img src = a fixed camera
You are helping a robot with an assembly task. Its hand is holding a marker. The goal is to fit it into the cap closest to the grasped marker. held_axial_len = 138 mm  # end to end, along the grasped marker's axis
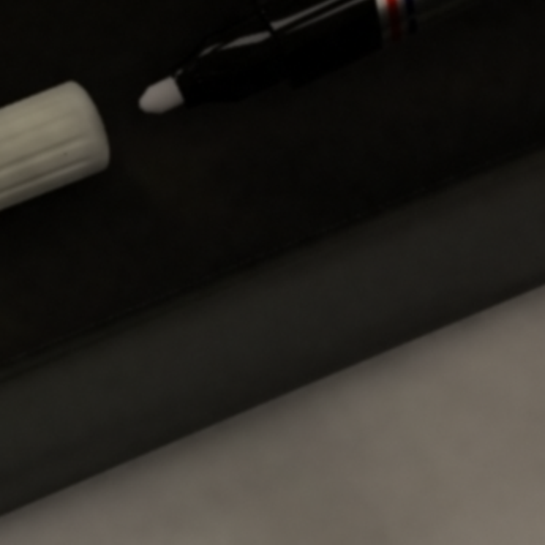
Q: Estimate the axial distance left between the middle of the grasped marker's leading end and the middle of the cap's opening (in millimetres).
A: 8 mm
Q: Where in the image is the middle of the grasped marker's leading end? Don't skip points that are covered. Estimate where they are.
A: (139, 107)
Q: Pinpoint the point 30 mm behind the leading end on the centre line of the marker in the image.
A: (325, 18)
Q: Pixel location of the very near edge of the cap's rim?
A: (100, 120)
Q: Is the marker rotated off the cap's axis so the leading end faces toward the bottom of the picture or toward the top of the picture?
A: down
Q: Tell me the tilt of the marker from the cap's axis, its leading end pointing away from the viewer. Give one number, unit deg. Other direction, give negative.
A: +15
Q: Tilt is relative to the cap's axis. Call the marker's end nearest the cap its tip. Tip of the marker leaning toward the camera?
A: No
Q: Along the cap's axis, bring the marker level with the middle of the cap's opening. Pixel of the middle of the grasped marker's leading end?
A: (89, 127)
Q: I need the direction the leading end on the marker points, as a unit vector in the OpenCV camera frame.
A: [-0.90, 0.43, -0.06]
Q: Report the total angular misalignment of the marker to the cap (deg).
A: 16°
